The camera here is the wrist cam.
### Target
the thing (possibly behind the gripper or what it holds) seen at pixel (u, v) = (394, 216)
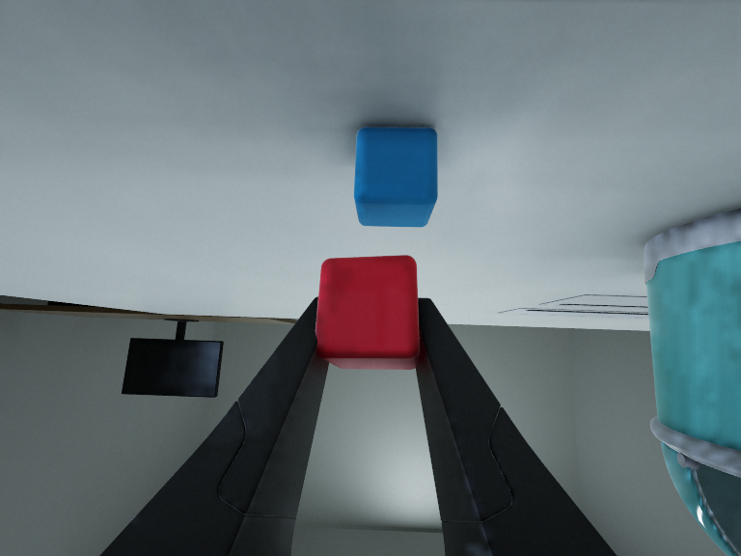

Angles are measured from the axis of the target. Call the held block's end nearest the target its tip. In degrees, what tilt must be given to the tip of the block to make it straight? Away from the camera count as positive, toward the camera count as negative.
-11.6°

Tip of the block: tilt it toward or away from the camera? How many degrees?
Toward, 11.6°

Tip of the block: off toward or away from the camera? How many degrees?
Away, 11.6°

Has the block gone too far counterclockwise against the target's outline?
Yes

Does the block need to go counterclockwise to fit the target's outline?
No

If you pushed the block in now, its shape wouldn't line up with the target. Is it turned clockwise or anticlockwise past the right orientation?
It's turned anticlockwise past it.

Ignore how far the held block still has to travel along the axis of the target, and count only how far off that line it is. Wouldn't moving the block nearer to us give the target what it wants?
No

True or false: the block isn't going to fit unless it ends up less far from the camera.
False

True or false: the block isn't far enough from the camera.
True

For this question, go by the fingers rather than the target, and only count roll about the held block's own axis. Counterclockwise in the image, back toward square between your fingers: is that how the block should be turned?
No

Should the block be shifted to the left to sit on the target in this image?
No
